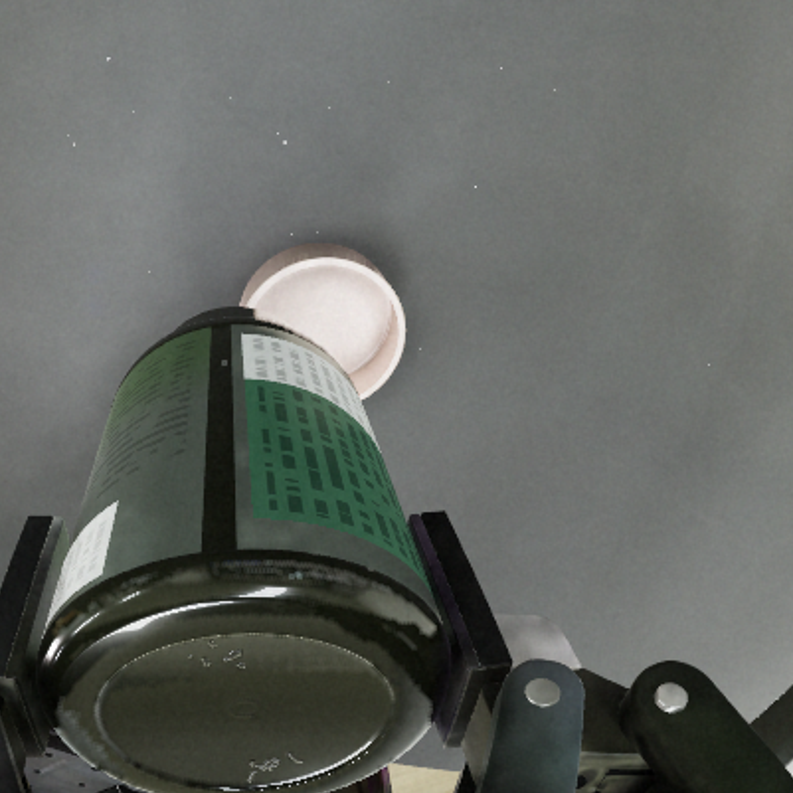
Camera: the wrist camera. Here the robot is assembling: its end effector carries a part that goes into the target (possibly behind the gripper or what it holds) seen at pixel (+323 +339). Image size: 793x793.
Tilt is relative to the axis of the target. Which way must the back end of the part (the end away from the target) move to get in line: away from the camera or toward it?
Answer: Away from the camera

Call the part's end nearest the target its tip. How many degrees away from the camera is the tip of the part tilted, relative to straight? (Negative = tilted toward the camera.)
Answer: 2°

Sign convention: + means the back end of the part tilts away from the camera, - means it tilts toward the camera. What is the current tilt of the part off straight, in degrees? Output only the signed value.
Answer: -2

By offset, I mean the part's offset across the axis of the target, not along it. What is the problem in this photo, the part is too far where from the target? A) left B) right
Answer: A
